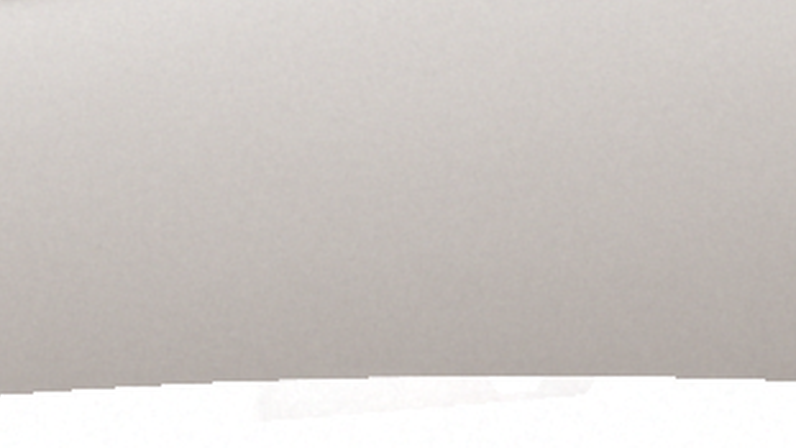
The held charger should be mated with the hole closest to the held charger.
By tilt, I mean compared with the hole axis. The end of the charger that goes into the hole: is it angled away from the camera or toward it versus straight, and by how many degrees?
Toward the camera, 10°
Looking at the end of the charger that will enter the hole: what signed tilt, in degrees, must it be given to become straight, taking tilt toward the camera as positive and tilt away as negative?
-10°
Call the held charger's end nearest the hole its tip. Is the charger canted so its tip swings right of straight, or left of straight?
Left
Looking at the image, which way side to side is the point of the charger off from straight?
Left
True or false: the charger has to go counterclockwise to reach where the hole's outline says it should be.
False.
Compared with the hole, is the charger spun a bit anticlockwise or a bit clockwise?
anticlockwise
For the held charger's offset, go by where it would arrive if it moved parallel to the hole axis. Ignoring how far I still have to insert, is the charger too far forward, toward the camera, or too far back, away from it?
It's too far forward.
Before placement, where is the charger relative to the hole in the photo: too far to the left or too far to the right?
It's too far to the left.
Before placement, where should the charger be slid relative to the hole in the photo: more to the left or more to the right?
It should be slid more to the right.
